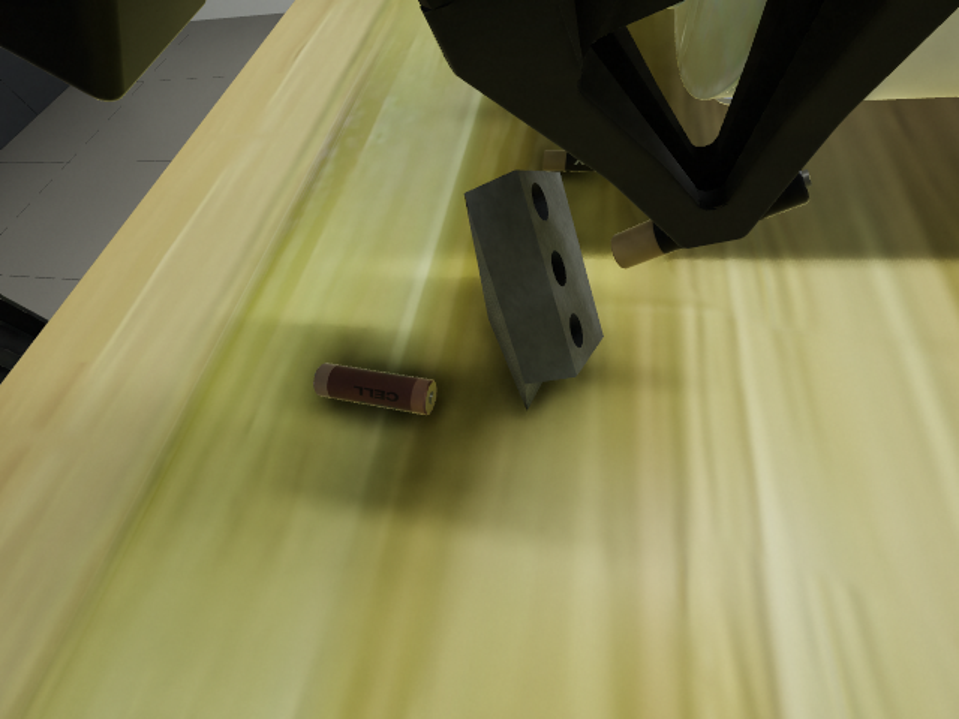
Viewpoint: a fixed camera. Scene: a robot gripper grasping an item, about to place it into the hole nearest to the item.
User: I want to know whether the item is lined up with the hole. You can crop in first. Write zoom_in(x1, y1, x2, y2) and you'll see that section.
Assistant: zoom_in(490, 150, 700, 360)
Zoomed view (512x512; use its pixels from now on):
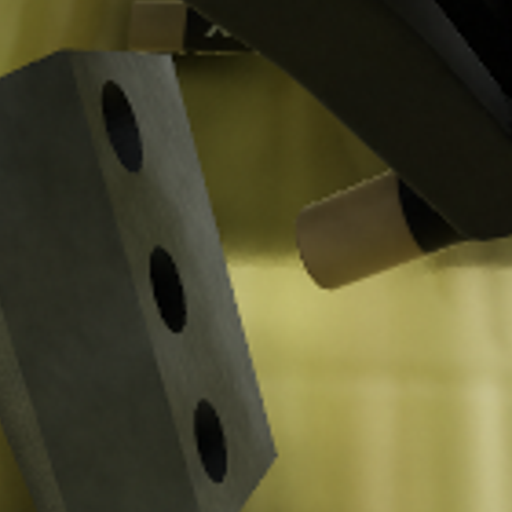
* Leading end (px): [314, 251]
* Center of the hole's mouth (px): [168, 289]
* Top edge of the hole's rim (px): [157, 245]
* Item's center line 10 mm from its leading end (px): [397, 218]
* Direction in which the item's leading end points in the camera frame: [-0.72, 0.20, 0.67]
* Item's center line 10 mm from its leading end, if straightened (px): [402, 225]
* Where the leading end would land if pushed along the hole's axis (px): [156, 296]
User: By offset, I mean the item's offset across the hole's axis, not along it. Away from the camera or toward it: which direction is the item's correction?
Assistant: Away from the camera.
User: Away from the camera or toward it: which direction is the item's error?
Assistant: Toward the camera.
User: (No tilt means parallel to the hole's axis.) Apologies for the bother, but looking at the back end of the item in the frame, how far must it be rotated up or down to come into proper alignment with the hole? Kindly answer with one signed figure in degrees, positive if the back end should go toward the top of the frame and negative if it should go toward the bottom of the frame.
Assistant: -5.4°
